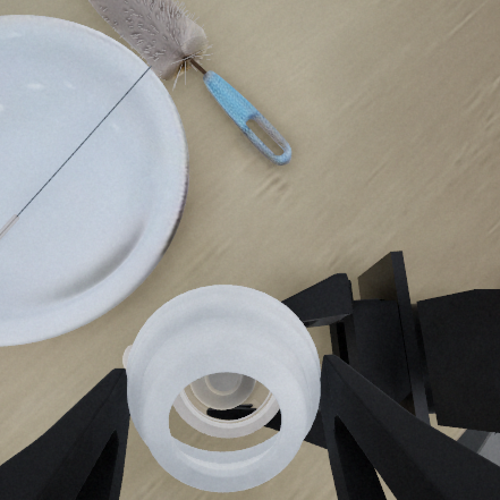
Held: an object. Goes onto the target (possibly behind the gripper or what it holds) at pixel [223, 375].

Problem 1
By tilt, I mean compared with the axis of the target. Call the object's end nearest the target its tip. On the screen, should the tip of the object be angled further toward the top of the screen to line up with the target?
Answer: No
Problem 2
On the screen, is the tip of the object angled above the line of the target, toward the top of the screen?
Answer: Yes
